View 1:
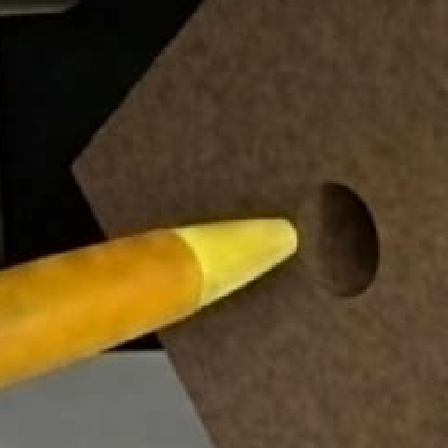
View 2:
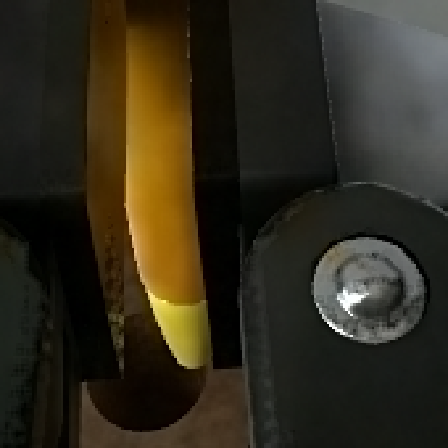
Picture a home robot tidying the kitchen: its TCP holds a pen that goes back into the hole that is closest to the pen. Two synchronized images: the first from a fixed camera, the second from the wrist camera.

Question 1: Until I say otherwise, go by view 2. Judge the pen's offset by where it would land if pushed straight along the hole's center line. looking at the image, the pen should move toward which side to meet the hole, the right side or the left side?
the left side
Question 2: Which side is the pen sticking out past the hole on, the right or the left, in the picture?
right
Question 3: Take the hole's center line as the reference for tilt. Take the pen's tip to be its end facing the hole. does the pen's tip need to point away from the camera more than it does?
yes
